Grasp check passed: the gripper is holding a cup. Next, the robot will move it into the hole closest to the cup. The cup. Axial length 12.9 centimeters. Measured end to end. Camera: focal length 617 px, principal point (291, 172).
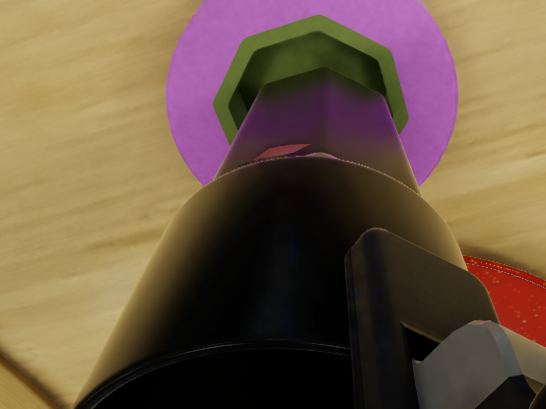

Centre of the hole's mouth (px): (310, 111)
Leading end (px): (317, 141)
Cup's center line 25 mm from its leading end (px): (315, 179)
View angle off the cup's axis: 26.8°
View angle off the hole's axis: 24.2°
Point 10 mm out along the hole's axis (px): (310, 124)
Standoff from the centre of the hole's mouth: 15.7 mm
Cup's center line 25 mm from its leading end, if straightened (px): (318, 179)
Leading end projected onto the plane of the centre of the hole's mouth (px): (317, 121)
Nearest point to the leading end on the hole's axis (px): (310, 131)

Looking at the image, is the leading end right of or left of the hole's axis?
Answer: Right

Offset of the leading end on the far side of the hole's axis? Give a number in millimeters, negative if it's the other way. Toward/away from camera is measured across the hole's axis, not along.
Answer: 3.9

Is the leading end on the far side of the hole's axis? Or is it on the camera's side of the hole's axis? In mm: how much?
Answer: 3.9 mm to the far side

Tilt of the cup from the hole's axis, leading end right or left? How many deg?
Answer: 2.0° right

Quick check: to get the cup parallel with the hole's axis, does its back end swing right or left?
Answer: Right
